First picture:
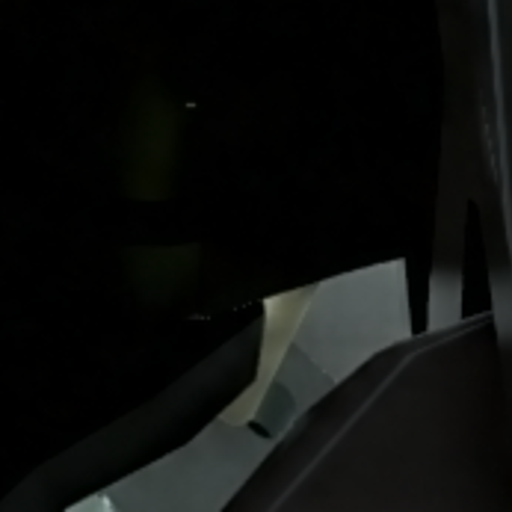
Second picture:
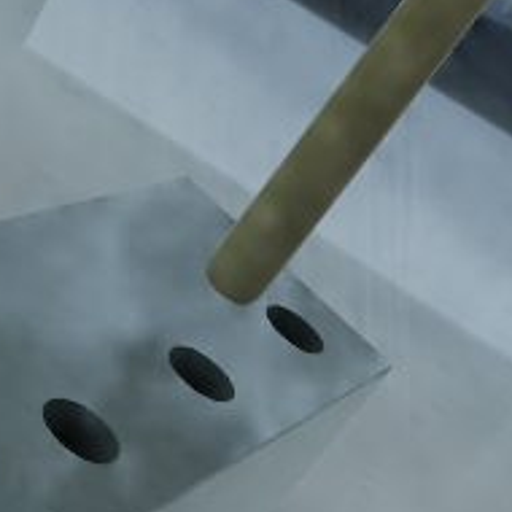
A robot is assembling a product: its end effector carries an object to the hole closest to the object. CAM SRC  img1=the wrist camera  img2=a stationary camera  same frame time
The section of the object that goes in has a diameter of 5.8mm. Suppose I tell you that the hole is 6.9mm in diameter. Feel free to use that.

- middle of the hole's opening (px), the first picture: (269, 408)
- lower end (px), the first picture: (234, 402)

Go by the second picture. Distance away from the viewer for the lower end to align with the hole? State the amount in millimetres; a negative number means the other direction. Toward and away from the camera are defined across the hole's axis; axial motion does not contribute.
-4.2

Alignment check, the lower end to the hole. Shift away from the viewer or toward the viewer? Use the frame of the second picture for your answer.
toward
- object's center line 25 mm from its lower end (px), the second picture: (393, 71)
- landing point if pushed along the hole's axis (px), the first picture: (229, 412)
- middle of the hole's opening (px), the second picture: (201, 373)
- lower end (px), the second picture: (226, 289)

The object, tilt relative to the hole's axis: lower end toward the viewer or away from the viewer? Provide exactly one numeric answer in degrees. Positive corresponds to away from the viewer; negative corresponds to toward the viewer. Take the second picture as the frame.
-0.2
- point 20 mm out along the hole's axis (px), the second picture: (335, 202)

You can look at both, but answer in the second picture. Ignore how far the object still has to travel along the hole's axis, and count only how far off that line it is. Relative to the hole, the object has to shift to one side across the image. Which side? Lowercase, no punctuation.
right
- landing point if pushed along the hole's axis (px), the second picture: (189, 337)
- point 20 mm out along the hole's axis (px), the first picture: (286, 375)
